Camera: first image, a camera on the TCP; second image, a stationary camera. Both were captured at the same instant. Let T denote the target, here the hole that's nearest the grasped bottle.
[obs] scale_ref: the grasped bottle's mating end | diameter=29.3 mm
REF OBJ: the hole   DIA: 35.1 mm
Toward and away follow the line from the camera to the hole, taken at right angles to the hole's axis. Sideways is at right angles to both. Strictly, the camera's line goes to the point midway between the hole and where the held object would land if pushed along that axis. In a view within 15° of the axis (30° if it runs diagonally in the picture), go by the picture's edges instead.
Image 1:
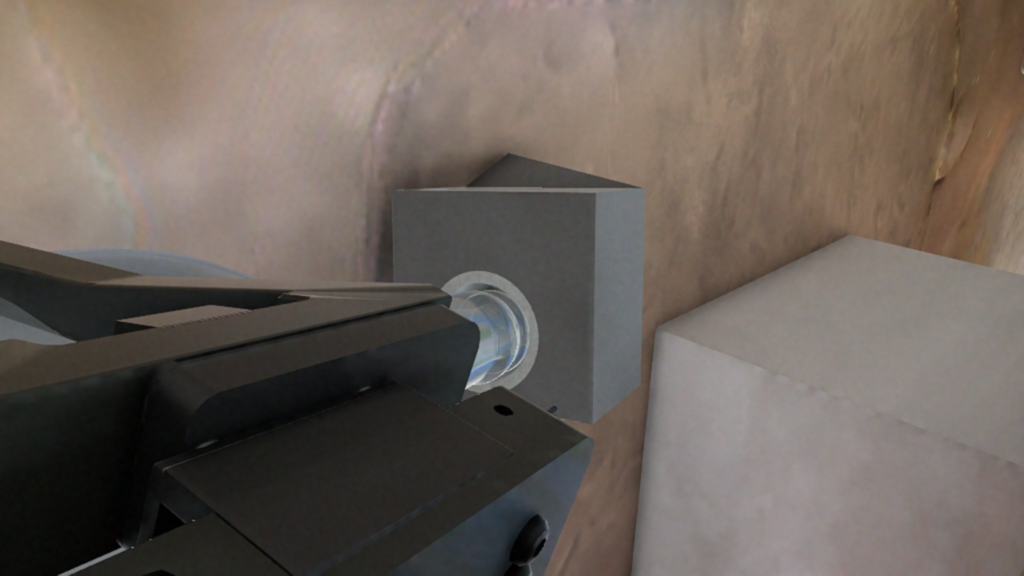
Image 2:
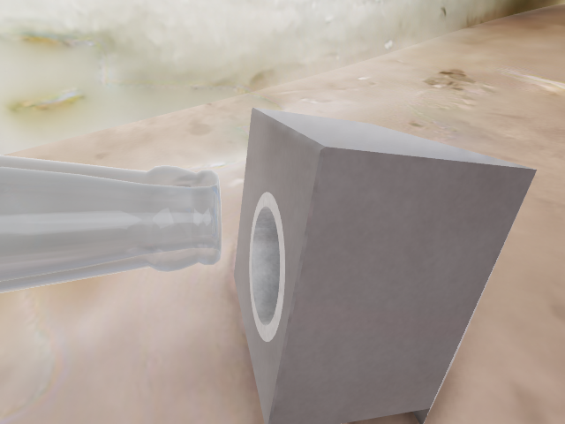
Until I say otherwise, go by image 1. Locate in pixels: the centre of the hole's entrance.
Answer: (481, 333)
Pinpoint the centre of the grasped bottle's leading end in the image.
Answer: (496, 330)
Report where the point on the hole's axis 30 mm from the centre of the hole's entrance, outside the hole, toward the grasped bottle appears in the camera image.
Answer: (435, 350)
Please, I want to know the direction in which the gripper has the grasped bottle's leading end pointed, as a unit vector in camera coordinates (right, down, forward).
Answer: [0.52, -0.11, 0.85]
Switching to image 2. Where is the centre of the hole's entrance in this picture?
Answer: (263, 264)
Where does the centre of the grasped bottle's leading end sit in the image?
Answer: (219, 217)
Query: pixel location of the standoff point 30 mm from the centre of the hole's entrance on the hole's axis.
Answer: (157, 265)
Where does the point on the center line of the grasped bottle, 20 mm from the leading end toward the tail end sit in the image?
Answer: (145, 219)
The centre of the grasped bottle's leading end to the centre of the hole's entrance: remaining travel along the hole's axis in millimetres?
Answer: 14 mm
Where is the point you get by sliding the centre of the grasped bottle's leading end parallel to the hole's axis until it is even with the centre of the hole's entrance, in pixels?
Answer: (265, 218)
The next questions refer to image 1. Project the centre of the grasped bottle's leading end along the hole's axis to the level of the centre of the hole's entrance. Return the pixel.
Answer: (515, 323)
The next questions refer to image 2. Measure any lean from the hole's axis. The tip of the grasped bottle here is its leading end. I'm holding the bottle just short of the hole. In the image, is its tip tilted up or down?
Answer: Up
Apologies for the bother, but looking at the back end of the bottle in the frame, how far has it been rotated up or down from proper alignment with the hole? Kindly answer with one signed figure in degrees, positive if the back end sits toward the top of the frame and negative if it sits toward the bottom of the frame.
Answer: -3°
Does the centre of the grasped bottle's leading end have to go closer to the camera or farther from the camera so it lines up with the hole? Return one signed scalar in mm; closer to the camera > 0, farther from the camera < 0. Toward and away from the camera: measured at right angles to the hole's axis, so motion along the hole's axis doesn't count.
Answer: -2
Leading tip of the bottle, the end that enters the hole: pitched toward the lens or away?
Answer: Toward the lens
